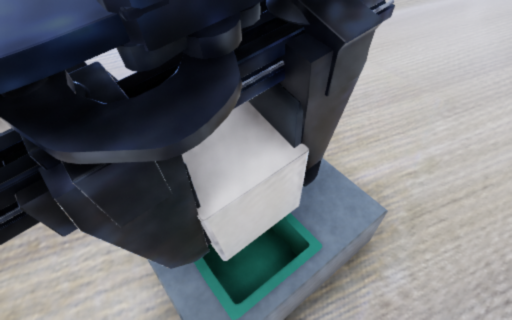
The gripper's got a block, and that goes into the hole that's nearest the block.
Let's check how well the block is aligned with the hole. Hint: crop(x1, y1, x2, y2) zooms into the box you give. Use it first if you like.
crop(60, 10, 370, 320)
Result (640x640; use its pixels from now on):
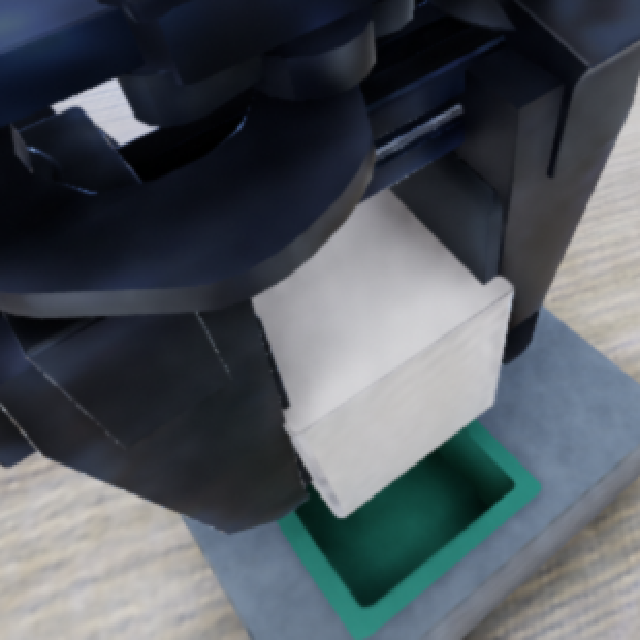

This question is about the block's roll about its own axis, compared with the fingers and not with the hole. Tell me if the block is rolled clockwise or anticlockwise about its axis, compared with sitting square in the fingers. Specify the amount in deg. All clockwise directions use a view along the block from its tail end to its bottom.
clockwise, 1 deg

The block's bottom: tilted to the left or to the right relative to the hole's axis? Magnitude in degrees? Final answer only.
right, 1 deg

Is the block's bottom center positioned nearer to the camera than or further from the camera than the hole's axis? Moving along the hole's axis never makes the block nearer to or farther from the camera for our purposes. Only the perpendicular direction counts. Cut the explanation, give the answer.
further

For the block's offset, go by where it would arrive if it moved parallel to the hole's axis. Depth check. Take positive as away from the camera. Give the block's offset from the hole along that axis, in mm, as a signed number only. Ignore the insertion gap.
+7

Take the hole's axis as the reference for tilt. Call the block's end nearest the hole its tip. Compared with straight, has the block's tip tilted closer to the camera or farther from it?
Farther from the camera.

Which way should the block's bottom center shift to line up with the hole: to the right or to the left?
right

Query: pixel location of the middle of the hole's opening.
[387, 474]

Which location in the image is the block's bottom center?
[364, 391]

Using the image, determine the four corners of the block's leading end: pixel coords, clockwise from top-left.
[236, 380], [384, 286], [496, 403], [337, 524]

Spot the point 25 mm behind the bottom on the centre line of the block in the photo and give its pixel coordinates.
[347, 298]

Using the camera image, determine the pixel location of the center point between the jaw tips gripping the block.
[363, 376]

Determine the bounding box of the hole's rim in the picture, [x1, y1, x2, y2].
[260, 367, 517, 612]

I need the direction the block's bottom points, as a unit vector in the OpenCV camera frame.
[0.03, 0.57, 0.82]

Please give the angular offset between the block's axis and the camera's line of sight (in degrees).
28 deg

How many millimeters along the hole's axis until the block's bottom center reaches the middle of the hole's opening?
15 mm

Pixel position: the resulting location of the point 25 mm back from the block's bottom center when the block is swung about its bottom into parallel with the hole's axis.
[349, 285]

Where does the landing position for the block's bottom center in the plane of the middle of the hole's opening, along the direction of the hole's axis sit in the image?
[370, 436]
